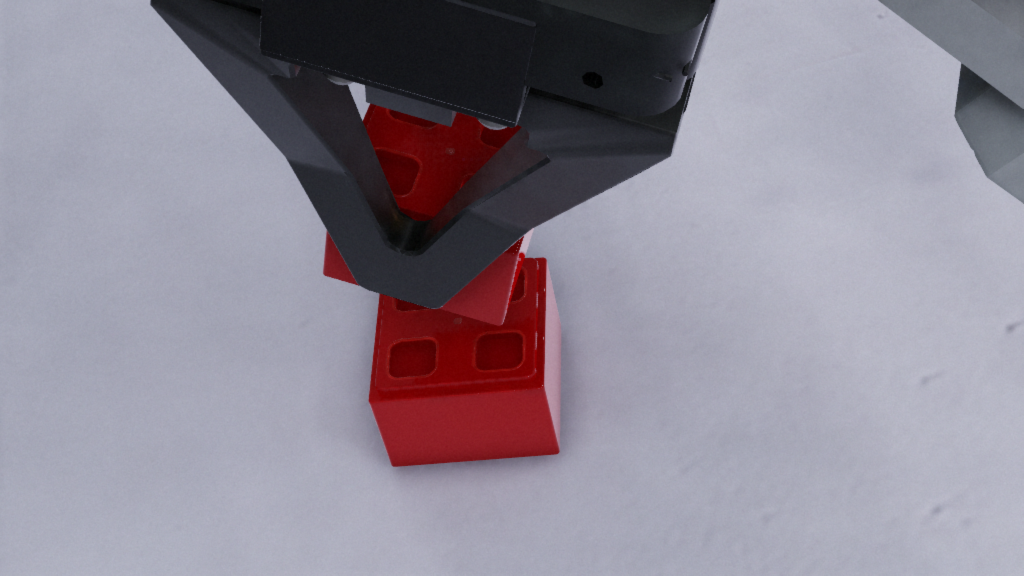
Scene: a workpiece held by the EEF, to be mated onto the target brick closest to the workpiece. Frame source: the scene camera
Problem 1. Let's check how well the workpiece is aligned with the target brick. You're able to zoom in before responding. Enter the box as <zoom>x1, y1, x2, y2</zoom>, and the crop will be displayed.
<zoom>250, 0, 660, 410</zoom>
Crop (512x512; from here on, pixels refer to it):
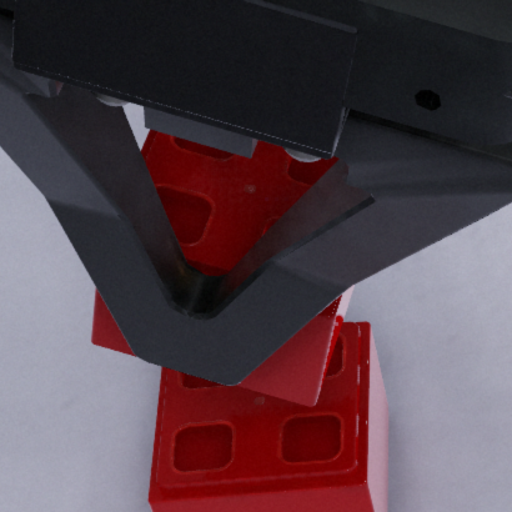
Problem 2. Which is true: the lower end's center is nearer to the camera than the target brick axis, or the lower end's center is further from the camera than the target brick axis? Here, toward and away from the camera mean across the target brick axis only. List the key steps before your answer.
Lower end at [233, 291], target brick at [259, 400]
Gap along the axis ≈ 20.7 mm
Pushed straight on, it lands at [261, 390]
Its miss has a component of 8.9 px further from the camera
Scale that way ≈ 5.14 px/mm
Offset = 8.9 / 5.14 = 1.7 mm
Final answer: further
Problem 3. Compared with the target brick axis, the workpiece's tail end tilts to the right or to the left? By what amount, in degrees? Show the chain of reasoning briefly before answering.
Lower end at [233, 291]
20 mm back along its center line: [249, 193]
If it were straight, that would be at [203, 184]
The difference has a component of 41.5 px to the right
At about 7.73 px/mm, that's 41.5 / 7.73 = 5.4 mm
Its tail end leans asin(5.4 / 20) = 16° that way, so its lower end points to the left
Final answer: right, 16°
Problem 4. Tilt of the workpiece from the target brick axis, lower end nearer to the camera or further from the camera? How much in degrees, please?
further, 9°
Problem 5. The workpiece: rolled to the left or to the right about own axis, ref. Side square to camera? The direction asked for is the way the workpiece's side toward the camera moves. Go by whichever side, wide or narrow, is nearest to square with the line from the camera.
left
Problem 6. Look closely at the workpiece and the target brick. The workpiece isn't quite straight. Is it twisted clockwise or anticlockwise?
clockwise
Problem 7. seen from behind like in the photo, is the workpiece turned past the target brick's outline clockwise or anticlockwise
clockwise
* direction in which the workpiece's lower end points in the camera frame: [-0.13, 0.61, 0.78]
